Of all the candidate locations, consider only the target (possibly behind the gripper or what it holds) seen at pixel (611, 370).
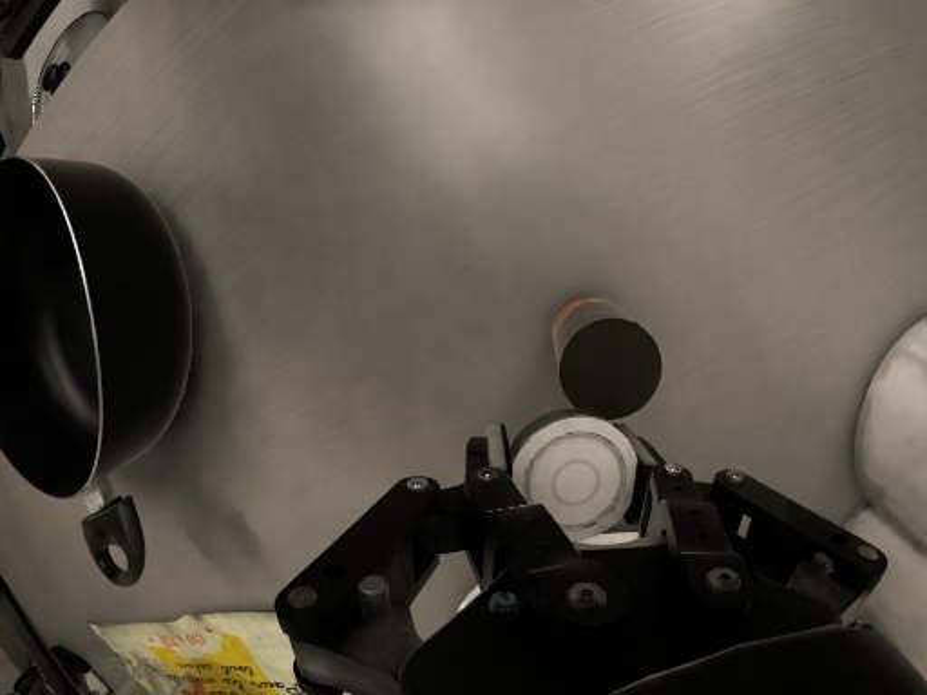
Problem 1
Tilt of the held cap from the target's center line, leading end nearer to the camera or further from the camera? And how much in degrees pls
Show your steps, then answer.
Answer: Leading end at (566, 469)
10 mm back along its center line: (573, 480)
If it were straight, that would be at (568, 484)
The difference has a component of 2.1 px nearer to the camera
At about 2.84 px/mm, that's 2.1 / 2.84 = 0.7 mm
Its tail end leans asin(0.7 / 10) = 4° that way, so its leading end points further from the camera
Answer: 4 degrees further
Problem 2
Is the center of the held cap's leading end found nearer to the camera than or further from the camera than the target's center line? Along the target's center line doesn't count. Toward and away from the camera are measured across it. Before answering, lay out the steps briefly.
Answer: Leading end at (566, 469), target at (611, 370)
Gap along the axis ≈ 35.8 mm
Pushed straight on, it lands at (562, 426)
Its miss has a component of 39.4 px further from the camera
Scale that way ≈ 2.43 px/mm
Offset = 39.4 / 2.43 = 16.2 mm
Answer: further
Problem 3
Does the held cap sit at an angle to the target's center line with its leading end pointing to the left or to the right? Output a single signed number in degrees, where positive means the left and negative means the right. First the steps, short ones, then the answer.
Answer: Leading end at (566, 469)
10 mm back along its center line: (573, 480)
If it were straight, that would be at (568, 484)
The difference has a component of 6.6 px to the right
At about 3.29 px/mm, that's 6.6 / 3.29 = 2.0 mm
Its tail end leans asin(2.0 / 10) = 12° that way, so its leading end points to the left
Answer: 12
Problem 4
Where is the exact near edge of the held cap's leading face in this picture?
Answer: (548, 412)
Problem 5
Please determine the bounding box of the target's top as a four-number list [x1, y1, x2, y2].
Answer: [559, 318, 661, 419]
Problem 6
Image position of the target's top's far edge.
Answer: (624, 417)
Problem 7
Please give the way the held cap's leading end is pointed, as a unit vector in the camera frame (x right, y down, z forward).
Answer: [-0.01, -0.09, 1.00]
